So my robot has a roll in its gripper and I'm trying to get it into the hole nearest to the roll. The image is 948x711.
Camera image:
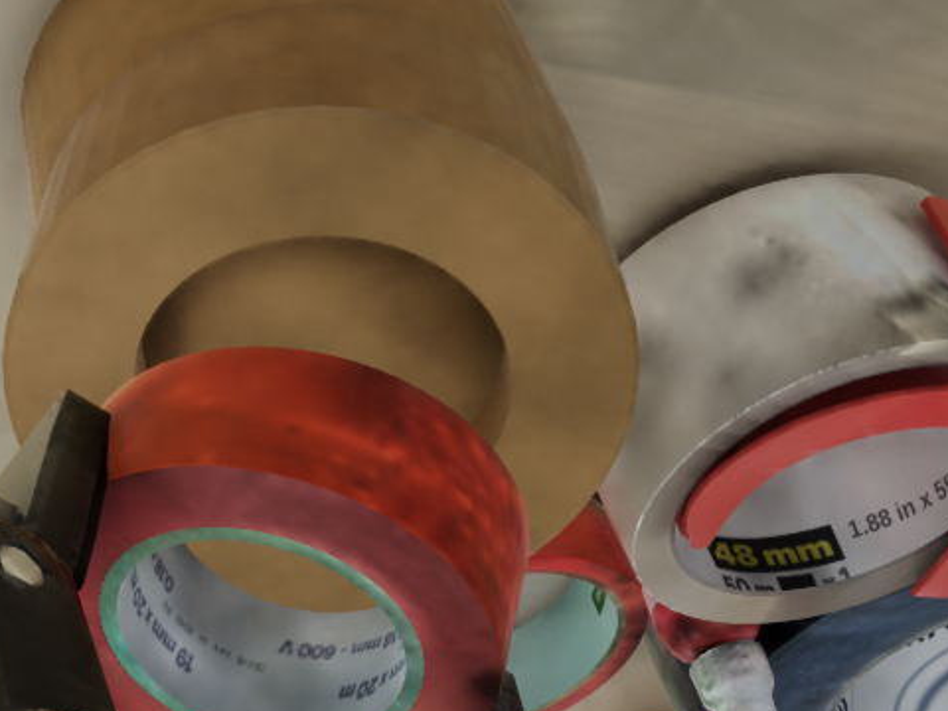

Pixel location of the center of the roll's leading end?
(301, 516)
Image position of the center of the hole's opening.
(322, 393)
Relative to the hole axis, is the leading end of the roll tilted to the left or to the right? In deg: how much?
Right, 12°
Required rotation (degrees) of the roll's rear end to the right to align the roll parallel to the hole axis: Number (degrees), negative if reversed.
+12
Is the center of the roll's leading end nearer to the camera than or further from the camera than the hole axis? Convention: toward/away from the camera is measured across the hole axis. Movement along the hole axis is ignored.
Nearer
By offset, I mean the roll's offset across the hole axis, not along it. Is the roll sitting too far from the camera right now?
No
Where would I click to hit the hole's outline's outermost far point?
(321, 536)
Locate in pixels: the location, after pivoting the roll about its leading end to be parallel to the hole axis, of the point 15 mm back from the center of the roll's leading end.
(299, 608)
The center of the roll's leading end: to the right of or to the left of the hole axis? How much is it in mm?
Left, 2.6 mm
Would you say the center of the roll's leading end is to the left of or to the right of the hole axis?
Left
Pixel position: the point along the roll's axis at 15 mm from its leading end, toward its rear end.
(272, 614)
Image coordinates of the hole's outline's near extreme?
(324, 231)
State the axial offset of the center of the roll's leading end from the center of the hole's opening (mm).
39.8 mm
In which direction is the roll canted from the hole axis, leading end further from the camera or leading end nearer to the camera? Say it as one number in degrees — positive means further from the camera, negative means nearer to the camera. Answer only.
-5
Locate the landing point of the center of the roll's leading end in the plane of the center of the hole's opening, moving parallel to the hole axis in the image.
(304, 323)
